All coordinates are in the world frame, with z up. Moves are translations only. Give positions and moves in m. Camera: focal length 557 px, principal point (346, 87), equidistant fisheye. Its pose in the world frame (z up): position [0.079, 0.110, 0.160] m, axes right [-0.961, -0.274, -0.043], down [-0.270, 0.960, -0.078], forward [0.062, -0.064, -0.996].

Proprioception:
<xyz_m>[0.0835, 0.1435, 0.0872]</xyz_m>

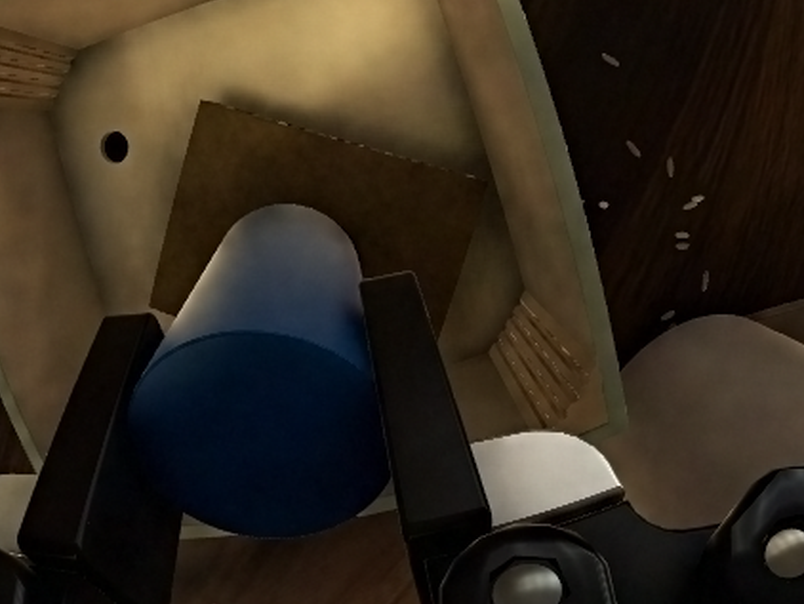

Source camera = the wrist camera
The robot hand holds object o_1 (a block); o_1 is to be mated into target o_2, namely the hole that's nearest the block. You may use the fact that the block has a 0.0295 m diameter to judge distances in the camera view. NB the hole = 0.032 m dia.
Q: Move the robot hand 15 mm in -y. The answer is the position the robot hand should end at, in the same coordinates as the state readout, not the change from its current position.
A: [0.0835, 0.1285, 0.0872]
